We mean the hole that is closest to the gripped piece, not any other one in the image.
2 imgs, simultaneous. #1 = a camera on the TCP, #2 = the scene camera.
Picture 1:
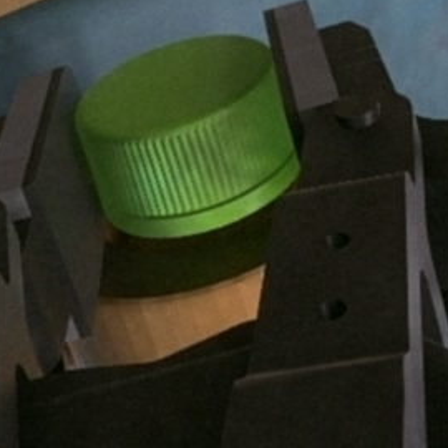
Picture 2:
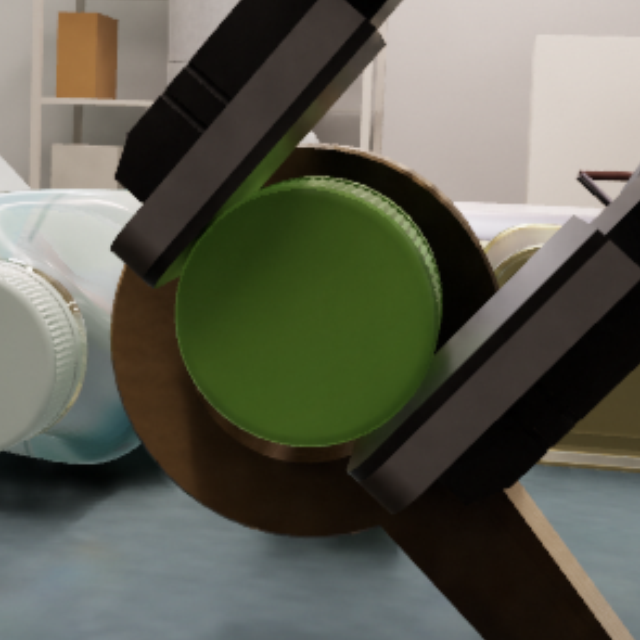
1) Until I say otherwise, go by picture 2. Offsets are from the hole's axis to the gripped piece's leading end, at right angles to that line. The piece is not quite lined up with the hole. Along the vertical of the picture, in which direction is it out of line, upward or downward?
Upward
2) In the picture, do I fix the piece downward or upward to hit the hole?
Fix it downward in the picture.
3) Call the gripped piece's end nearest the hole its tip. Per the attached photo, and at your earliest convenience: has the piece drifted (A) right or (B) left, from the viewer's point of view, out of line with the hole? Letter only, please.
A
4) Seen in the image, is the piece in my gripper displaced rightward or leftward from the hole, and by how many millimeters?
Rightward, 2.3 mm
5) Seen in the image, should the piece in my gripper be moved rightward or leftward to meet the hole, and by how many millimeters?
Leftward, 2.3 mm
